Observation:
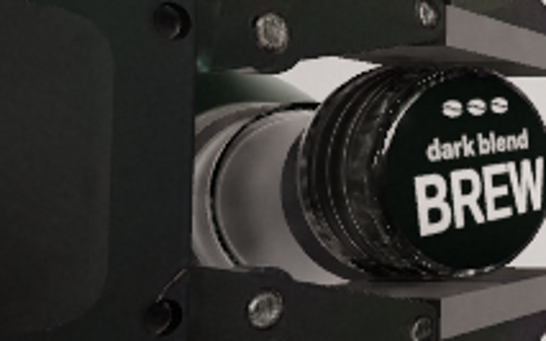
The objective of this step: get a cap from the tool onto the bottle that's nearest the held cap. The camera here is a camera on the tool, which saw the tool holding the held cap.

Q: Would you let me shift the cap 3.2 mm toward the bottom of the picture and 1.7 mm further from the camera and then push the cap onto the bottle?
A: No. Swing the cap's tail end 8° toward the top of the picture and 2° further from the camera, pivoting on its leading end. Then make that move, and guide it straight on.
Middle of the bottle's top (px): [377, 193]
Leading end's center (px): [402, 171]
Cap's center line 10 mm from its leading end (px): [444, 171]
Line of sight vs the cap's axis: 38°
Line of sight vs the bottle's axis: 39°
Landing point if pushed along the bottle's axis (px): [364, 178]
